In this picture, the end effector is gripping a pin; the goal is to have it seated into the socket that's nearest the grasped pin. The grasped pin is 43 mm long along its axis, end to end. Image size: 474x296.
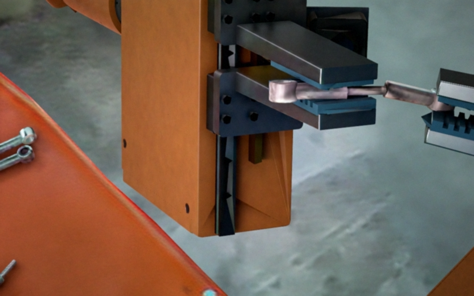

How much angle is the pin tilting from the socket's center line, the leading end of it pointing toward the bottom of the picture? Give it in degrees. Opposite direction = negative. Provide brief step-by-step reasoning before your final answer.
Leading end at (386, 90)
30 mm back along its center line: (304, 91)
If it were straight, that would be at (306, 75)
The difference has a component of 15.5 px toward the bottom of the picture
At about 2.76 px/mm, that's 15.5 / 2.76 = 5.6 mm
Its tail end leans asin(5.6 / 30) = 11° that way, so its leading end points toward the top of the picture
=> -11
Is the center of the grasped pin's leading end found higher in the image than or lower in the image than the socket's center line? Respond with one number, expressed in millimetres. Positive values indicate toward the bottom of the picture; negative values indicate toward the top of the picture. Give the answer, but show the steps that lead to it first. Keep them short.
Leading end at (386, 90), socket at (386, 88)
Gap along the axis ≈ 0.6 mm
Pushed straight in, it lands at (387, 90)
Its miss has a component of 1.5 px toward the bottom of the picture
Scale that way ≈ 2.73 px/mm
Offset = 1.5 / 2.73 = 0.5 mm
=> +0.5
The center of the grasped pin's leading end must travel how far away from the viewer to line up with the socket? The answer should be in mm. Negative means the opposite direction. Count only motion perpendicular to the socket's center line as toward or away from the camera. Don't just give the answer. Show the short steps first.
Leading end at (386, 90), socket at (386, 88)
Gap along the axis ≈ 0.6 mm
Pushed straight in, it lands at (387, 90)
Its miss has a component of 2.3 px toward the viewer
Scale that way ≈ 0.63 px/mm
Offset = 2.3 / 0.63 = 3.7 mm
=> +3.7
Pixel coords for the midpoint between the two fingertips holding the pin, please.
(347, 96)
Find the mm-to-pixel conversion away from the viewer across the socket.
0.6
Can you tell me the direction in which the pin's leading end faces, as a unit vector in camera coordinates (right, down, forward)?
[1.00, -0.01, 0.08]
